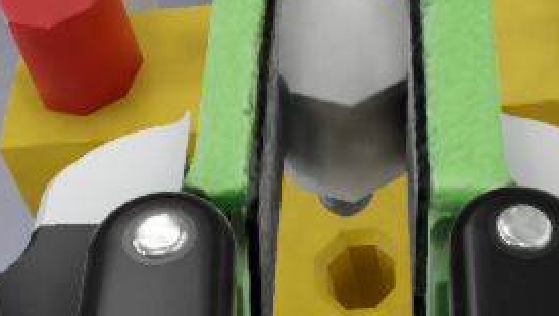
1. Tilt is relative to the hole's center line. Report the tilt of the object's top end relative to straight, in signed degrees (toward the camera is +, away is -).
+8°

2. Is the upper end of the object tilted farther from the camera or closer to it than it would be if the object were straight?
closer

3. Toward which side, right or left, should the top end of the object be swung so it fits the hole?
left

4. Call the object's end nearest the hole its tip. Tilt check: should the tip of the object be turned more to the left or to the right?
right

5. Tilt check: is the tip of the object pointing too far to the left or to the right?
left
